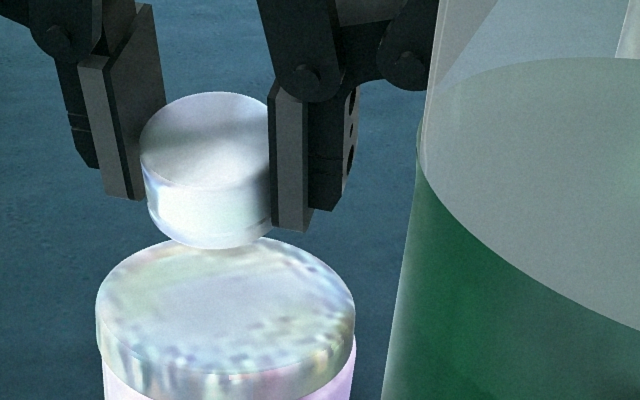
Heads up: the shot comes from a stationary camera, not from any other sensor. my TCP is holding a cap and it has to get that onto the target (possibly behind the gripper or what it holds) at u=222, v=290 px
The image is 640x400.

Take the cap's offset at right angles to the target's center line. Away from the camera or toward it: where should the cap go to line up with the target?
Away from it
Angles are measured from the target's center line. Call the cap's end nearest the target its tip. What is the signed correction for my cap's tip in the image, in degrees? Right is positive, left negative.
-5°
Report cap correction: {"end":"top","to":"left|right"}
{"end":"top","to":"right"}
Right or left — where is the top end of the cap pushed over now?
It is pushed over to the left.
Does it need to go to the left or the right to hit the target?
right
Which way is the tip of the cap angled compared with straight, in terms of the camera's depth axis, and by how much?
Away from the camera, 16°
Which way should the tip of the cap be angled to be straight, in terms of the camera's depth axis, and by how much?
Toward the camera, 16°
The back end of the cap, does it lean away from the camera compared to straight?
No
